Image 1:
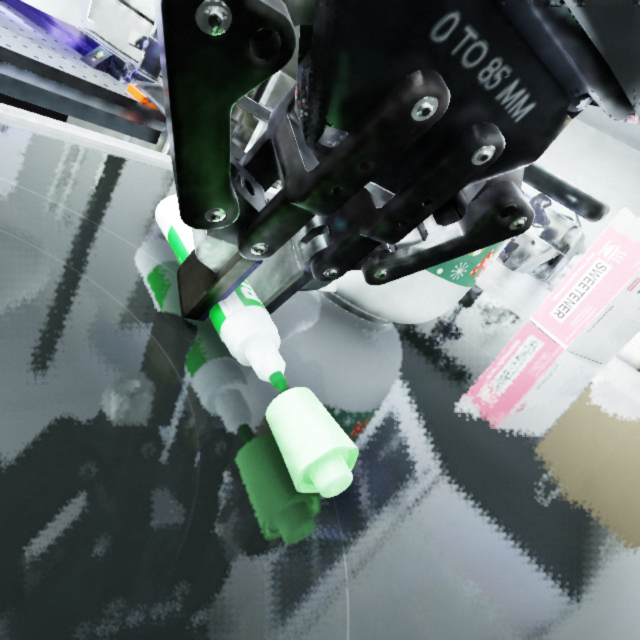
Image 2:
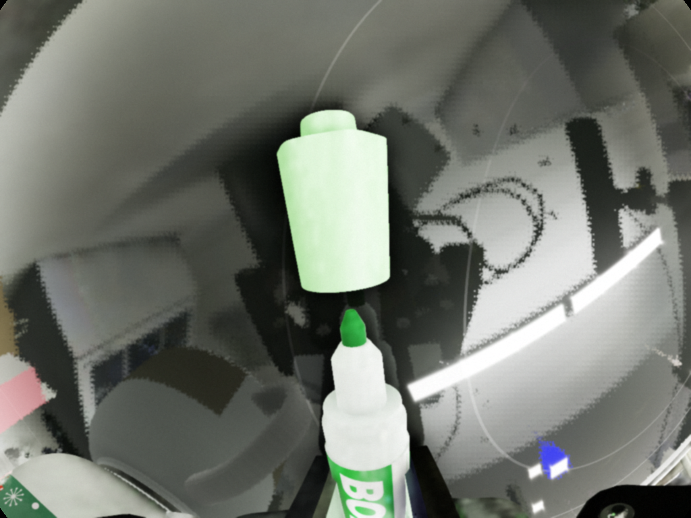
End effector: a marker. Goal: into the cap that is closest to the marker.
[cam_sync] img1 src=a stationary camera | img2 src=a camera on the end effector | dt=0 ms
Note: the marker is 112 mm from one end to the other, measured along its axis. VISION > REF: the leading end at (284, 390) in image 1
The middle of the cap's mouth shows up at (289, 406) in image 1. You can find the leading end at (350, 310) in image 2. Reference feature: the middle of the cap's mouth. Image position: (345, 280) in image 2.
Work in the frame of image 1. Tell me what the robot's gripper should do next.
It's lined up and straight, so push it straight in.
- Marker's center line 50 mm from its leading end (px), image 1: (225, 293)
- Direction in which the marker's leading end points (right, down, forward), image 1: [0.47, 0.60, -0.64]
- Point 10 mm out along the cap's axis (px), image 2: (351, 333)
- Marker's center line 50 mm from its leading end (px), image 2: (373, 492)
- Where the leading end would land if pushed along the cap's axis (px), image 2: (347, 282)
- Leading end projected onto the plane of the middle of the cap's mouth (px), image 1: (291, 402)
